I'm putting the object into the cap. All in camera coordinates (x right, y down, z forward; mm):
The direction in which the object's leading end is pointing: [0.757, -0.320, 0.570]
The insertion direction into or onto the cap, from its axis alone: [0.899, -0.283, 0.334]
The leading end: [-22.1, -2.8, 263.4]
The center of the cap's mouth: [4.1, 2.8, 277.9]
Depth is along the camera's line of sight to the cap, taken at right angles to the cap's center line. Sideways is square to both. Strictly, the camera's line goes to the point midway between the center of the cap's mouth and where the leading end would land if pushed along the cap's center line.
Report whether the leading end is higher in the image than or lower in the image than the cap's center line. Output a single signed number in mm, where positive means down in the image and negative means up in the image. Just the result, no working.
-13.2
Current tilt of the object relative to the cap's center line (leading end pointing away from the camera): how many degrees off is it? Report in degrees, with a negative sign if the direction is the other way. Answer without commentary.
15
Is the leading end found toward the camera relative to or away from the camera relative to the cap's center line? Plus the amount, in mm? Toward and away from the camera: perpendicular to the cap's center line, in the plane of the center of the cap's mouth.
Toward, 5.7 mm
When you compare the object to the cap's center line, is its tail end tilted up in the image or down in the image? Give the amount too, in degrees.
Down, 4°
